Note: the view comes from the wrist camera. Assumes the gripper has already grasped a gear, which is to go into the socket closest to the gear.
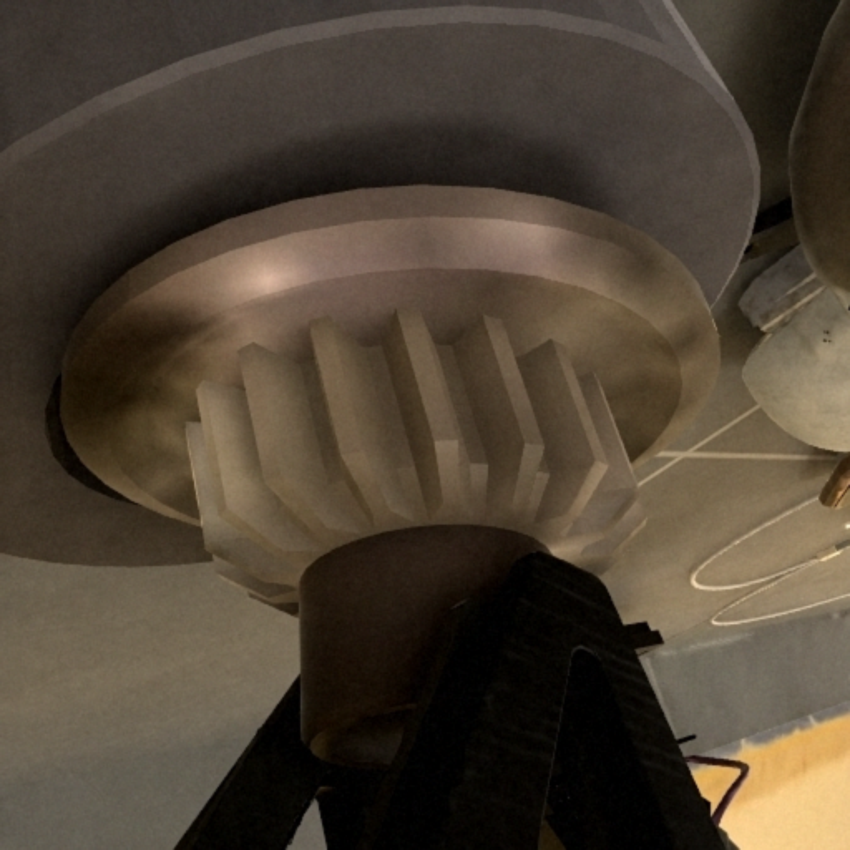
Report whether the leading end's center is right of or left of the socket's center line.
right

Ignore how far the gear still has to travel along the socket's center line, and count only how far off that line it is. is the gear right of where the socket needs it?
yes

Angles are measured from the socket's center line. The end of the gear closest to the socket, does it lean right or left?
It leans right.

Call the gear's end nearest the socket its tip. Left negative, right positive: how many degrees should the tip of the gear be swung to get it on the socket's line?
-12°

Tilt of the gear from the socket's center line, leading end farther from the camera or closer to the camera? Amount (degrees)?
farther, 5°

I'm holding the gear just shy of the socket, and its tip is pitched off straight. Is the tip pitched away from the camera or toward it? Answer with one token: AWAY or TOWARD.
AWAY

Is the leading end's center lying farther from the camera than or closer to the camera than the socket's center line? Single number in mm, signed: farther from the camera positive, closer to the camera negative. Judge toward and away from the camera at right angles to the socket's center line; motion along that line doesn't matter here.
-14.1

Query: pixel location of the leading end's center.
(395, 386)

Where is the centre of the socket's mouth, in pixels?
(346, 386)

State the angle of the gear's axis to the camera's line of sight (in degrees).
59°

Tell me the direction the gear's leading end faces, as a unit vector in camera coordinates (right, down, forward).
[-0.11, -0.87, 0.48]

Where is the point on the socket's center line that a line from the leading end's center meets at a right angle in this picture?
(366, 443)

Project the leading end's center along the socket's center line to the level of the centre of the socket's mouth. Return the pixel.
(372, 325)
